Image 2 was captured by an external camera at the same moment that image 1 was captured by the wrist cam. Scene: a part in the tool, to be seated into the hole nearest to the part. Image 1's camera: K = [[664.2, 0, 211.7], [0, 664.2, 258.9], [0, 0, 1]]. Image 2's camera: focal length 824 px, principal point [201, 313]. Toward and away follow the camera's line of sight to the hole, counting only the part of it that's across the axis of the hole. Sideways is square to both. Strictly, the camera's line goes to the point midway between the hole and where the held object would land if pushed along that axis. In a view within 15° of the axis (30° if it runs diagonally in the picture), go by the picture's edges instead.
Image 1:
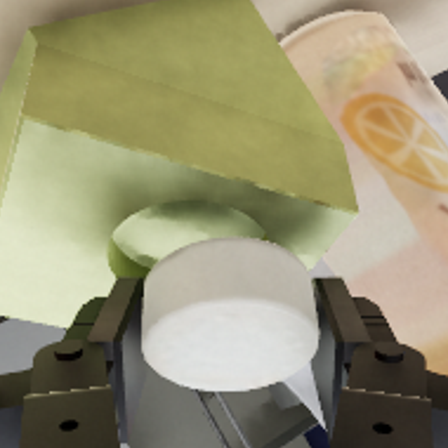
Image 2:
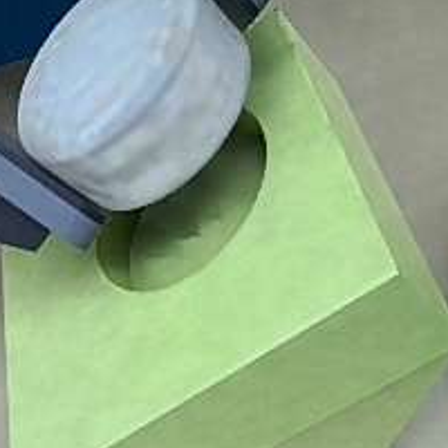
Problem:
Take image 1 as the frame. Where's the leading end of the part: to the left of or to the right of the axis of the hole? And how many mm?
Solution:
9 mm right
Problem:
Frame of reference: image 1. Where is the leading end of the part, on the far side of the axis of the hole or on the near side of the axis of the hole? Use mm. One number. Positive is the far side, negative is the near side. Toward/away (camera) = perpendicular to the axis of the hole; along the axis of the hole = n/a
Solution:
-2
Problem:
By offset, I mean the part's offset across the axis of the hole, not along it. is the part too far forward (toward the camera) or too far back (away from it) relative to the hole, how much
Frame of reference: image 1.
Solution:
too far forward, 2 mm
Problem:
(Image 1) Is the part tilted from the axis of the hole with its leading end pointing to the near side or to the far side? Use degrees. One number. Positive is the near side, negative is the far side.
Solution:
0.5
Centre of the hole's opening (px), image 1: [188, 257]
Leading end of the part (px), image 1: [227, 289]
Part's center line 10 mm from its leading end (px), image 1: [229, 325]
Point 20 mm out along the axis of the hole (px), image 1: [189, 325]
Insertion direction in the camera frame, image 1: [-0.03, -0.78, 0.63]
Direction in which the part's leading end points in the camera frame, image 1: [-0.03, -0.78, 0.62]
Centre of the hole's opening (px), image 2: [175, 194]
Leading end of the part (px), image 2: [161, 116]
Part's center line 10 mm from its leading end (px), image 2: [123, 81]
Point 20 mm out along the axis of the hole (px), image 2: [101, 132]
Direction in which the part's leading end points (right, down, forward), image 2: [0.59, 0.42, 0.69]
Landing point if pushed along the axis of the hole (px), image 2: [200, 152]
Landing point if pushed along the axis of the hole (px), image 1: [225, 251]
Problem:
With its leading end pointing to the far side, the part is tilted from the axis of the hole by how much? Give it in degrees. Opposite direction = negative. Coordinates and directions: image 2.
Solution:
0.5
